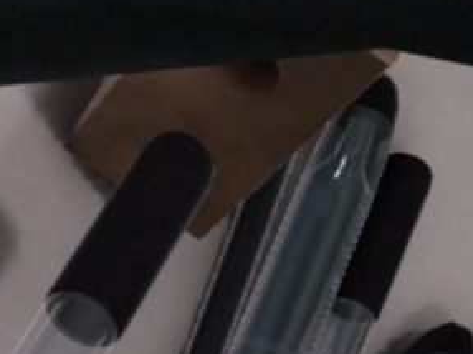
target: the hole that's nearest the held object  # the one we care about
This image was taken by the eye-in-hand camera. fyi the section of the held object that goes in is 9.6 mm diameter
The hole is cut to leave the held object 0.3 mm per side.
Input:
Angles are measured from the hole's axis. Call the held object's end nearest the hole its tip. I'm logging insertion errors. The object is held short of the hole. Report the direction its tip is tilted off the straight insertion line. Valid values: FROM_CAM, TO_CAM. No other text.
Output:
FROM_CAM

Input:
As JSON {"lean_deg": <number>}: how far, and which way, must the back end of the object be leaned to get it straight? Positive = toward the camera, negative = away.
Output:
{"lean_deg": -8.8}
